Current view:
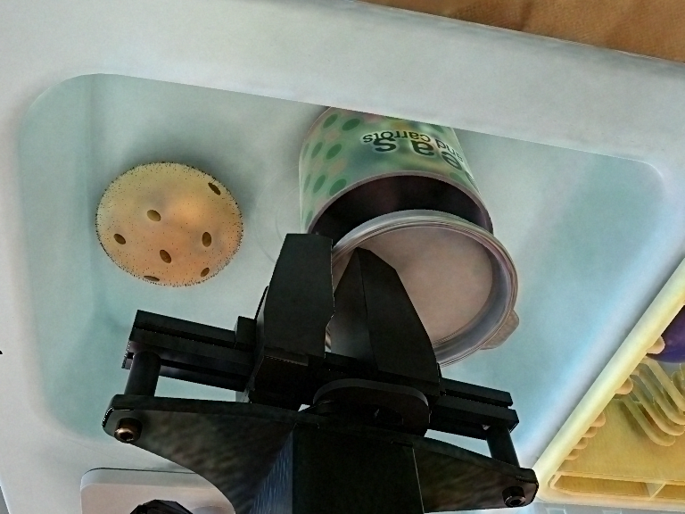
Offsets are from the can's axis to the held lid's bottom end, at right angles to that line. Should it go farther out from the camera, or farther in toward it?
Farther in toward the camera, 5.3 mm.

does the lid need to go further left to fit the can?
yes

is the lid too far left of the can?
no

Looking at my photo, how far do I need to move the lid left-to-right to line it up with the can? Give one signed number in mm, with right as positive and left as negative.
-1.3 mm
